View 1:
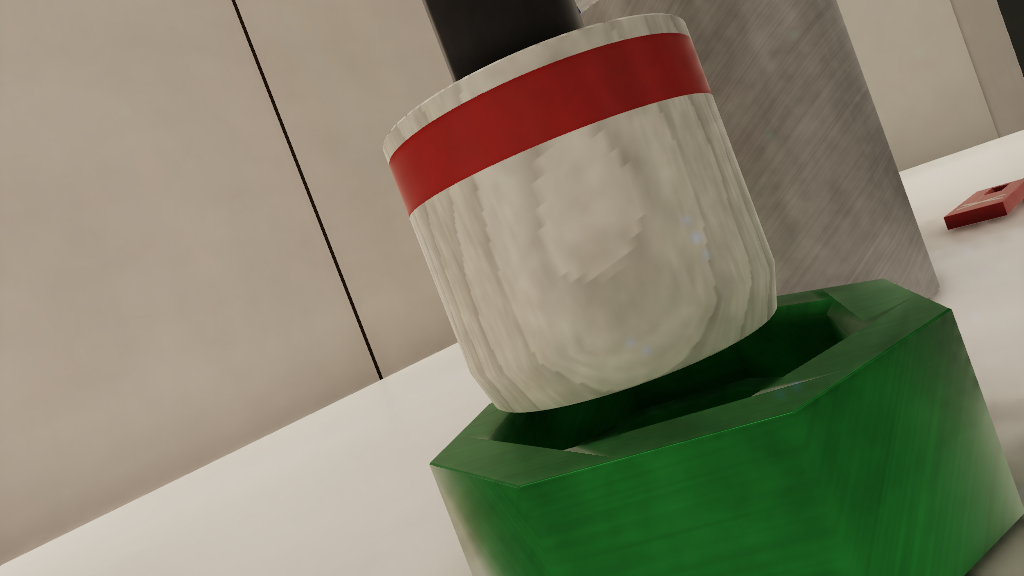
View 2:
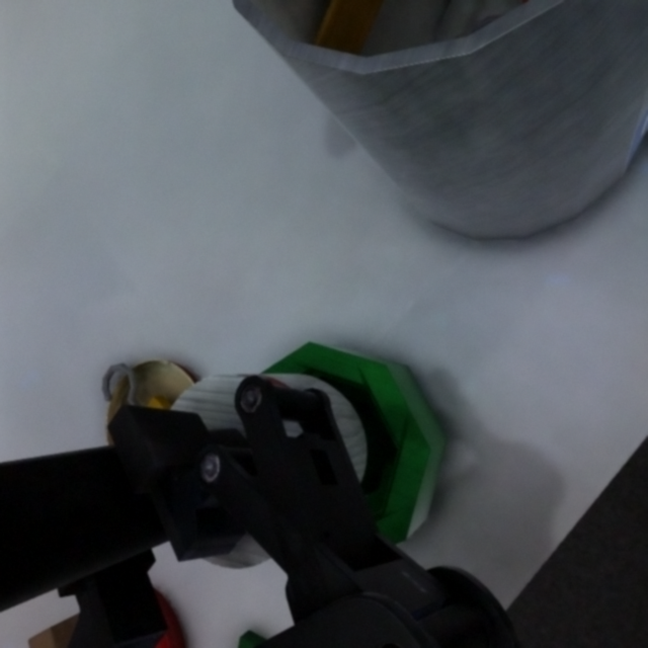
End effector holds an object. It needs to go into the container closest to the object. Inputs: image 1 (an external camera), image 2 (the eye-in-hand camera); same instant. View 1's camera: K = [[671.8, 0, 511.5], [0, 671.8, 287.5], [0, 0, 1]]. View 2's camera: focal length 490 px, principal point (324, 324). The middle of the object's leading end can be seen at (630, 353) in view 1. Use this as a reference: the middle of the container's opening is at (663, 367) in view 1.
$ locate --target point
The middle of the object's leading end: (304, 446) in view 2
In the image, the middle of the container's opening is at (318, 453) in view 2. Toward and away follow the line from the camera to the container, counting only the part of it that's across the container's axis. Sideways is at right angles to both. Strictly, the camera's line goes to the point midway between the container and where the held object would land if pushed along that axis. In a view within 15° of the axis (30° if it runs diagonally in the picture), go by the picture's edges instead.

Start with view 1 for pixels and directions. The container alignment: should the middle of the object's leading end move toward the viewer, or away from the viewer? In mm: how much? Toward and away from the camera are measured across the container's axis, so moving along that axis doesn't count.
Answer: Toward, 2 mm
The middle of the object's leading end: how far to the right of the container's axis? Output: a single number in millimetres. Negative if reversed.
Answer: -4
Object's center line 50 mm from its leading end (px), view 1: (523, 72)
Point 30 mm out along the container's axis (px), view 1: (599, 196)
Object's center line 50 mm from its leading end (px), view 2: (215, 471)
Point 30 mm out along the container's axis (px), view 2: (275, 467)
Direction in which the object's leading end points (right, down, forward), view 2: [0.44, 0.09, 0.89]
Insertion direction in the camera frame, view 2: [0.44, 0.09, 0.89]
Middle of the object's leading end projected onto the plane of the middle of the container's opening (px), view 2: (309, 445)
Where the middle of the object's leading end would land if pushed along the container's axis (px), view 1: (638, 373)
